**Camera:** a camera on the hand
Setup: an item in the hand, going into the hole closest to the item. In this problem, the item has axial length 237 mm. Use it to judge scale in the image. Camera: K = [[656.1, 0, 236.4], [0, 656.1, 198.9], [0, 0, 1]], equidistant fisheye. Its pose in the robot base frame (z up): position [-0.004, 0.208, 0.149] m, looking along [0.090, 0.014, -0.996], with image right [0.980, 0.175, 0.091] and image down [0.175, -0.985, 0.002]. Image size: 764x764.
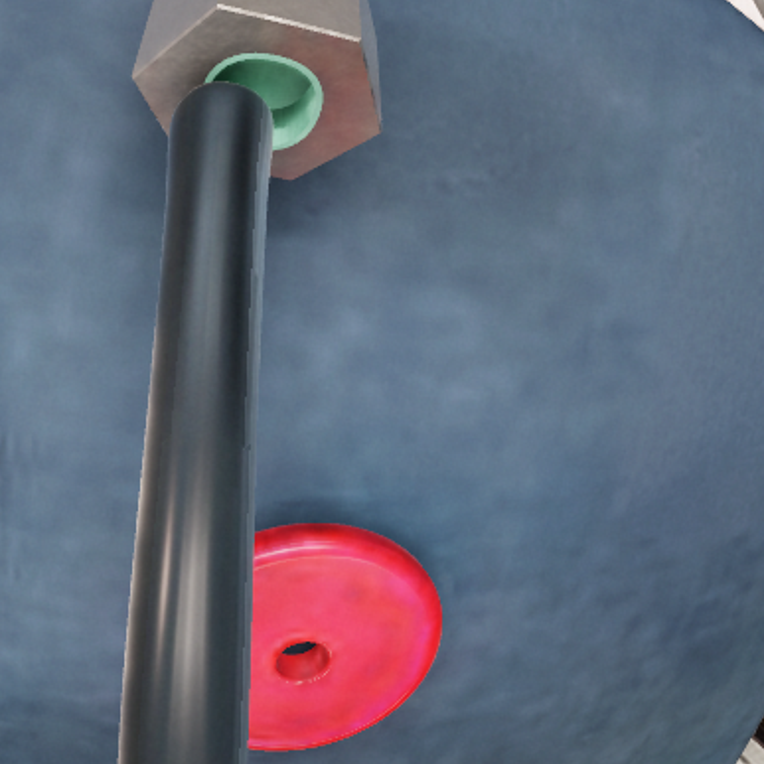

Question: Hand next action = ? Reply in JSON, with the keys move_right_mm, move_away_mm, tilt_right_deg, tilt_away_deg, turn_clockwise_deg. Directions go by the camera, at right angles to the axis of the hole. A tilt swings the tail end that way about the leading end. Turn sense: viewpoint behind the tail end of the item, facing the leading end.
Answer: {"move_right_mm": 7.3, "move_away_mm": -1.3, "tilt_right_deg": -3, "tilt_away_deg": 1, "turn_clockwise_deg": 0}
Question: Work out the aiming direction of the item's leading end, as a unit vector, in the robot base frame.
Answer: [-0.05, 0.82, -0.57]
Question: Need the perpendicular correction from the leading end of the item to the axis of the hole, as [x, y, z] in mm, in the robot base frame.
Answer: [7.2, 1.1, 1.7]
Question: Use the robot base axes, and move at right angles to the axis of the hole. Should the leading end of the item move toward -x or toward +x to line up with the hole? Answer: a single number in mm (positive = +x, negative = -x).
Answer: 7.2
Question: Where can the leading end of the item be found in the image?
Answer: (221, 116)
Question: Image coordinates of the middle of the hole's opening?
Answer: (260, 105)
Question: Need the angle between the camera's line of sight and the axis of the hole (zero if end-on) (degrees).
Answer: 48 degrees
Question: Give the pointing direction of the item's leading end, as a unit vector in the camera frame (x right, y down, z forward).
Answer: [0.04, -0.82, 0.57]
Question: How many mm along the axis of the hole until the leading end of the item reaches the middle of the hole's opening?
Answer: 3.1 mm
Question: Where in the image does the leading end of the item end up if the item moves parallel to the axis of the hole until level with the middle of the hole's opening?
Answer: (223, 105)
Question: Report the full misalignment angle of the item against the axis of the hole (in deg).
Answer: 3 degrees
